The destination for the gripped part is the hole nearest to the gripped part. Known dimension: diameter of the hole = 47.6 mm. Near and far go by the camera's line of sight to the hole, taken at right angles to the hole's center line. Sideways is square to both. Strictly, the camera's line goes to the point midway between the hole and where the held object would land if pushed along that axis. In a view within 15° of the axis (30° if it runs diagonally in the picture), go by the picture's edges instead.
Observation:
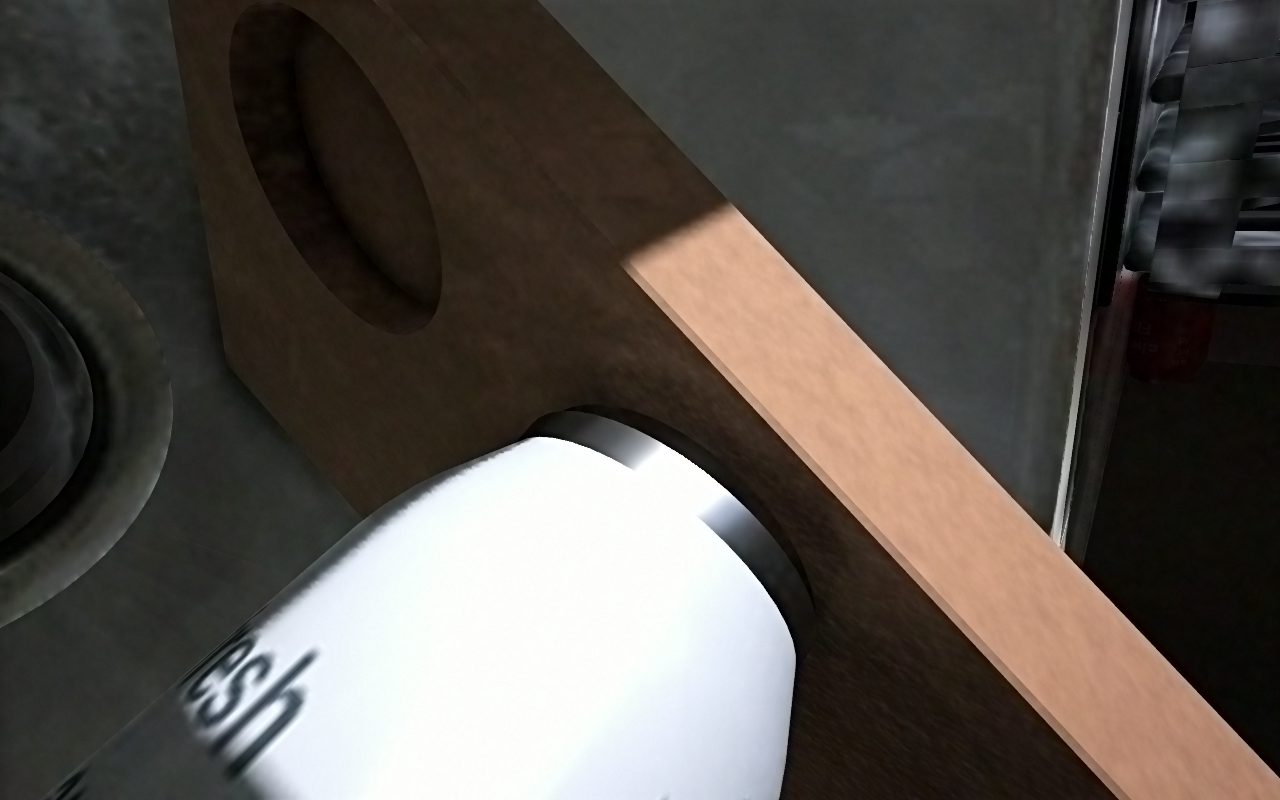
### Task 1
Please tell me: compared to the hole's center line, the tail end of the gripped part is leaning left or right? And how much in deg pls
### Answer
Right, 4°
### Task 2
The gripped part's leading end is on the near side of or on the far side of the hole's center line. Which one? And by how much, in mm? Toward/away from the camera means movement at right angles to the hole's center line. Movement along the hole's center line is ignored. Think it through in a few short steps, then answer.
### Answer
Leading end at (653, 545), hole at (656, 548)
Gap along the axis ≈ 6.6 mm
Pushed straight in, it lands at (683, 512)
Its miss has a component of 44.3 px to the near side
Scale that way ≈ 3.99 px/mm
Offset = 44.3 / 3.99 = 11.1 mm
Answer: Near side, 11.1 mm
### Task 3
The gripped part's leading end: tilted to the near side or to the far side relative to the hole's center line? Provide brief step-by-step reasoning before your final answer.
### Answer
Leading end at (653, 545)
20 mm back along its center line: (545, 685)
If it were straight, that would be at (540, 672)
The difference has a component of 7.4 px to the far side
At about 2.94 px/mm, that's 7.4 / 2.94 = 2.5 mm
Its tail end leans asin(2.5 / 20) = 7° that way, so its leading end points to the near side
Answer: Near side
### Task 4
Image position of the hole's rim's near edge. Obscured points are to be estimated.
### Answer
(729, 467)
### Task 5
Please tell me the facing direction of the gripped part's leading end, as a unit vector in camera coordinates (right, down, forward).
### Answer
[0.58, -0.61, 0.54]
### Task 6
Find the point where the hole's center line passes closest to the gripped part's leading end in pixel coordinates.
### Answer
(628, 580)
